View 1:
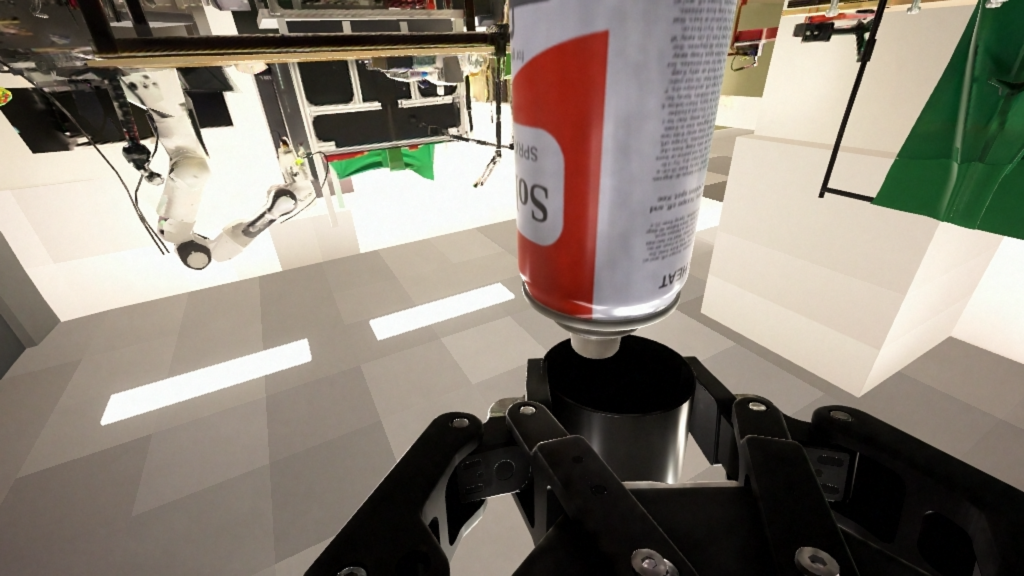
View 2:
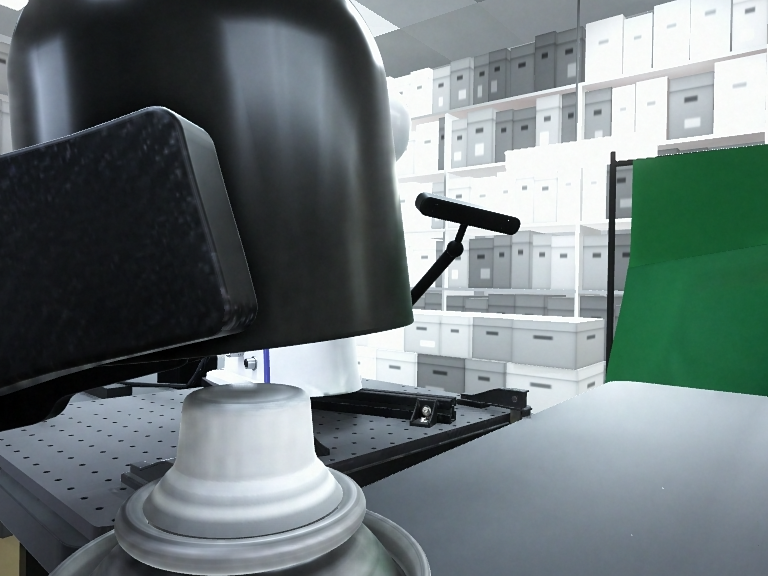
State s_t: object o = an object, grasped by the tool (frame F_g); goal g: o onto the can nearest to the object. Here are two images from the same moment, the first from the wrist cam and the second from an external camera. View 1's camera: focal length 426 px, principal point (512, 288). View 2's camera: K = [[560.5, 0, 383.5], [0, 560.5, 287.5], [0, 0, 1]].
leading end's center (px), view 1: (615, 367)
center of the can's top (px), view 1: (595, 345)
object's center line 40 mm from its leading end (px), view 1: (610, 455)
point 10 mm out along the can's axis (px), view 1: (593, 367)
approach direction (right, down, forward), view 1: [-0.04, -0.88, -0.48]
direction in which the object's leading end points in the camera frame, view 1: [-0.04, -0.93, -0.37]
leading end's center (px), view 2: (237, 340)
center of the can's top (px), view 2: (248, 391)
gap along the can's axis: 6 mm
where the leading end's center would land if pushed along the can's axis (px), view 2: (237, 381)
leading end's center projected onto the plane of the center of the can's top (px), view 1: (617, 353)
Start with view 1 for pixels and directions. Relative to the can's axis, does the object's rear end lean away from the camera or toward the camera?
toward
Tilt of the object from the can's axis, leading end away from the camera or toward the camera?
away
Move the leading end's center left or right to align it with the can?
left
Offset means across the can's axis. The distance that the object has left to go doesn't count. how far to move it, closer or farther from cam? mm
farther, 3 mm
